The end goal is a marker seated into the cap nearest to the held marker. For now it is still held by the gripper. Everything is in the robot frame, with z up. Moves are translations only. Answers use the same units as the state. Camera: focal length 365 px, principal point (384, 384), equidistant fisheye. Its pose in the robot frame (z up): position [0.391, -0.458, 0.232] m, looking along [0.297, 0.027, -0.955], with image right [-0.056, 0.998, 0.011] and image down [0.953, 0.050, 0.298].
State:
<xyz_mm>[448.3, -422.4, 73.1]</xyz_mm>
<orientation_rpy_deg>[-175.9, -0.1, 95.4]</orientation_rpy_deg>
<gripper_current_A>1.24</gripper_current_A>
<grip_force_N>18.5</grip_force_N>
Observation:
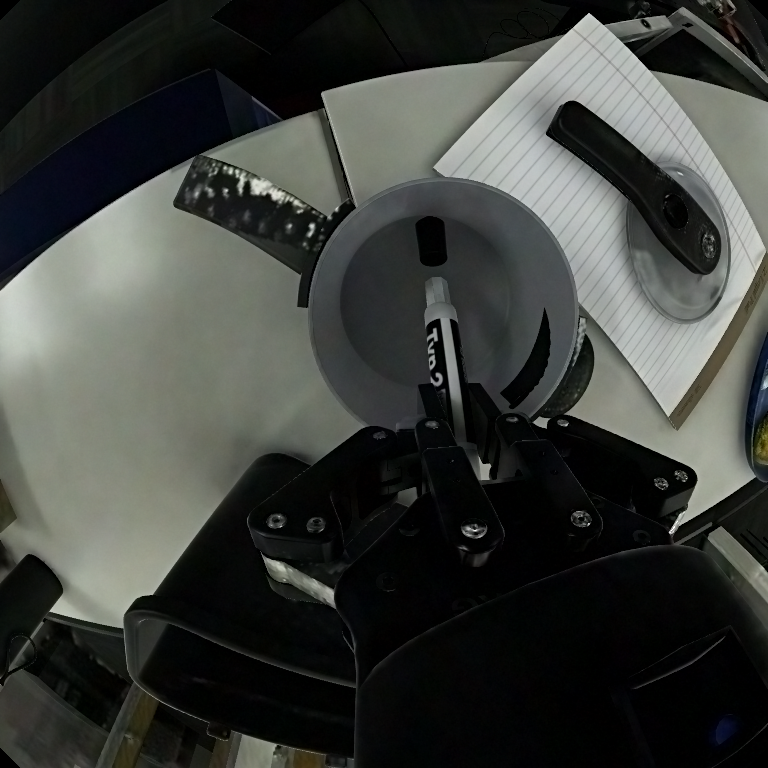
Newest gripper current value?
1.24 A
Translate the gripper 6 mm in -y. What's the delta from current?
[0.0, -6.0, 0.0]
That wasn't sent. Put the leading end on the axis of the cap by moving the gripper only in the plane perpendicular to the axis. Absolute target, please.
[446.3, -422.9, 76.3]
